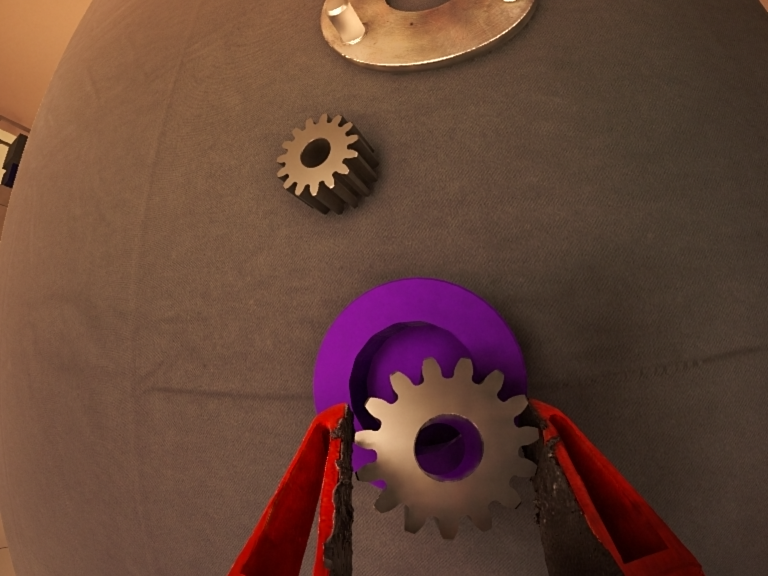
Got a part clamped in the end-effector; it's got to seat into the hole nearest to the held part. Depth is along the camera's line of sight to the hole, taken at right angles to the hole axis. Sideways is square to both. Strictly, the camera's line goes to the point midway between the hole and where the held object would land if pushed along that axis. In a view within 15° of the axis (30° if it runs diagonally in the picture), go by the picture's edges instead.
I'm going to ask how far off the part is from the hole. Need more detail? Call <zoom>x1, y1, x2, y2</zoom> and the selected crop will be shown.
<zoom>220, 146, 650, 576</zoom>
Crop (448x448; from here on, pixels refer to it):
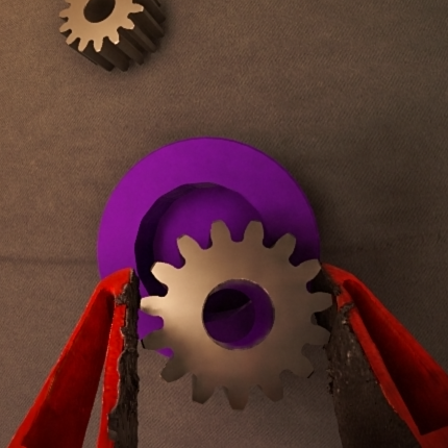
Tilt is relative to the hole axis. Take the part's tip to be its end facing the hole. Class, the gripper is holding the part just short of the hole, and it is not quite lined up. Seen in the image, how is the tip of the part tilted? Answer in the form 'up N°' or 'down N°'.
down 3°
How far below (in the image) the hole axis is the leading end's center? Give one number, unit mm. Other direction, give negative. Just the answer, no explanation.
19.8
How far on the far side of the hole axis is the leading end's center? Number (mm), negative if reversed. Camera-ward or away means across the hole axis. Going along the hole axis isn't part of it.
-1.3
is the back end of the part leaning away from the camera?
no
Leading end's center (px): [227, 315]
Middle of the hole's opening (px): [199, 253]
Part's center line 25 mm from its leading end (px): [238, 314]
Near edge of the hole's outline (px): [261, 216]
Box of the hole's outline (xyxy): [134, 182, 270, 321]
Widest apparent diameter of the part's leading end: 154 px
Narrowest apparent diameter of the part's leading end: 150 px
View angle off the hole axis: 16 degrees
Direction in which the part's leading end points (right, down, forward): [0.05, 0.40, 0.91]
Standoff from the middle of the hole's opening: 10.5 mm
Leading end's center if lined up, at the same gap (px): [189, 255]
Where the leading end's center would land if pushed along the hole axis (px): [235, 308]
